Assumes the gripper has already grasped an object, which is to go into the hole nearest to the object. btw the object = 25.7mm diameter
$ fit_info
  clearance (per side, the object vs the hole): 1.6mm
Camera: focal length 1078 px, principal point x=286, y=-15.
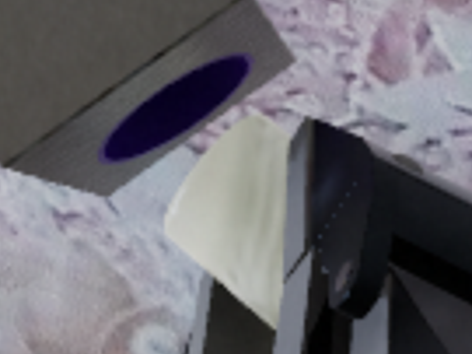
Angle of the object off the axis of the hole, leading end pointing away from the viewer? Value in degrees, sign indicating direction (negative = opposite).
1

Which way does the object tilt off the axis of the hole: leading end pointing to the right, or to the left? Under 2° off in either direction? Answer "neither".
left

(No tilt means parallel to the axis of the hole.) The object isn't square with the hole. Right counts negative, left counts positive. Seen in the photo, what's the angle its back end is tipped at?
-16°

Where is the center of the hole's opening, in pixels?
x=177, y=109

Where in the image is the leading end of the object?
x=211, y=169

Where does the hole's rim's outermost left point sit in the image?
x=105, y=158

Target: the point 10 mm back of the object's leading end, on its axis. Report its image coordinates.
x=255, y=207

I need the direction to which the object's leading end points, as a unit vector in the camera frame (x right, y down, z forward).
[-0.77, -0.58, 0.27]

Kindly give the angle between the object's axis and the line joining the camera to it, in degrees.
77°

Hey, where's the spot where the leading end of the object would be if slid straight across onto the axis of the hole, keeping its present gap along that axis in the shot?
x=214, y=164

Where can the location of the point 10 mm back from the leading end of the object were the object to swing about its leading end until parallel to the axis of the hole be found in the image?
x=243, y=218

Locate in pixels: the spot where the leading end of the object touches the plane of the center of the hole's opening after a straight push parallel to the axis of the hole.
x=174, y=114
